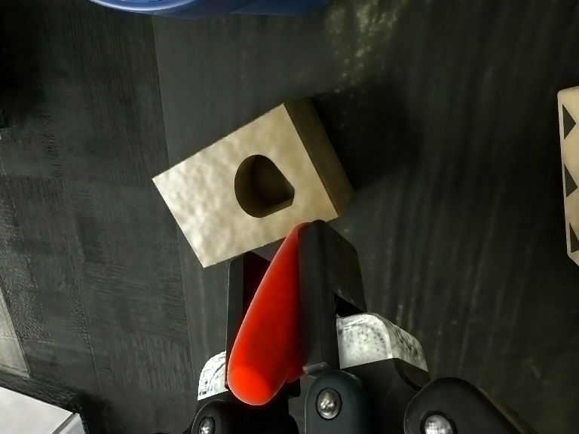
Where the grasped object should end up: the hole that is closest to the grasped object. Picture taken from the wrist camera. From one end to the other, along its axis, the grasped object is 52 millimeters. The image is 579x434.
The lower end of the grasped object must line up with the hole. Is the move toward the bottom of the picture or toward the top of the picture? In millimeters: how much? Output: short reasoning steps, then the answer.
Leading end at (315, 251), hole at (262, 188)
Gap along the axis ≈ 13.3 mm
Pushed straight in, it lands at (325, 234)
Its miss has a component of 38.7 px toward the bottom of the picture
Scale that way ≈ 2.65 px/mm
Offset = 38.7 / 2.65 = 14.6 mm
Answer: up, 14.6 mm
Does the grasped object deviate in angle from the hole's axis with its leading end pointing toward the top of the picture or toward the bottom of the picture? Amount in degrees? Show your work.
Leading end at (315, 251)
50 mm back along its center line: (256, 386)
If it were straight, that would be at (250, 360)
The difference has a component of 28.2 px toward the bottom of the picture
At about 3.81 px/mm, that's 28.2 / 3.81 = 7.4 mm
Its rear end leans asin(7.4 / 50) = 9° that way, so its leading end points toward the top of the picture
Answer: up, 9 degrees
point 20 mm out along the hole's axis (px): (237, 206)
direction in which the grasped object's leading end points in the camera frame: [0.30, -0.49, 0.82]
